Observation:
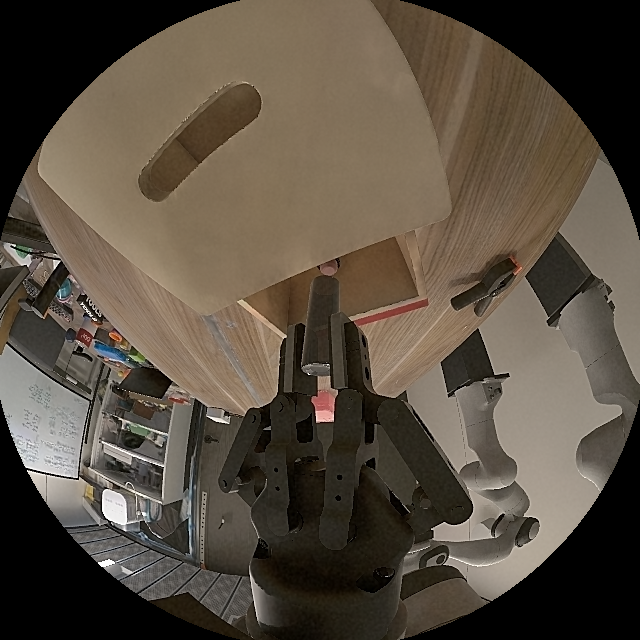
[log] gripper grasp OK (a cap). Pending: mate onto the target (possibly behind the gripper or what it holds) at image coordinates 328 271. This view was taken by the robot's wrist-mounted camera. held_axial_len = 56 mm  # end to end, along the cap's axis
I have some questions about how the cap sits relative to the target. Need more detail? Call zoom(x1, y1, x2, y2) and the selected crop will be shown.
zoom(260, 240, 360, 340)
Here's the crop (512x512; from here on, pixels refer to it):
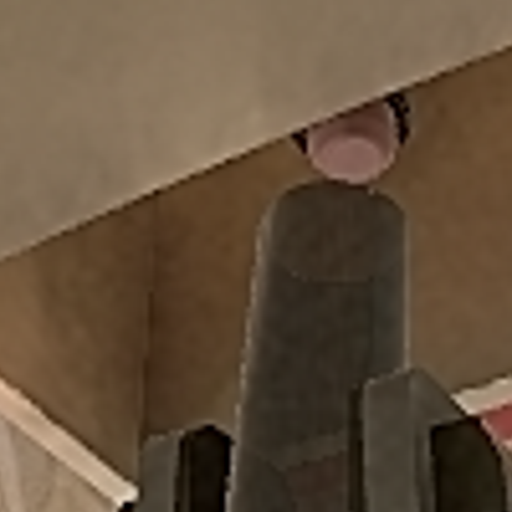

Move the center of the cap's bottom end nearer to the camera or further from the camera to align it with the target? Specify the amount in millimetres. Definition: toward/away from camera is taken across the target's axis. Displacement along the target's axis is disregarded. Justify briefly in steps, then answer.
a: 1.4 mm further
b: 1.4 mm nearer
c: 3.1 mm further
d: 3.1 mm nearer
Leading end at (335, 234), target at (352, 161)
Gap along the axis ≈ 9.8 mm
Pushed straight on, it lands at (333, 179)
Its miss has a component of 17.7 px further from the camera
Scale that way ≈ 5.69 px/mm
Offset = 17.7 / 5.69 = 3.1 mm
=> d

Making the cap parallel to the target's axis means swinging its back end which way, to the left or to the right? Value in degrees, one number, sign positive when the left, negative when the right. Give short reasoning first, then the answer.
Leading end at (335, 234)
30 mm back along its center line: (321, 438)
If it were straight, that would be at (342, 439)
The difference has a component of 21.6 px to the left
At about 9.36 px/mm, that's 21.6 / 9.36 = 2.3 mm
Its back end leans asin(2.3 / 30) = 4° that way, so its leading end points to the right
=> -4
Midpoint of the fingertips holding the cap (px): (318, 497)
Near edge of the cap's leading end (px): (333, 179)
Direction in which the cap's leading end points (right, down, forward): [0.07, -0.82, 0.57]
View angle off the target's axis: 43°
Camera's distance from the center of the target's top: 14.8 cm
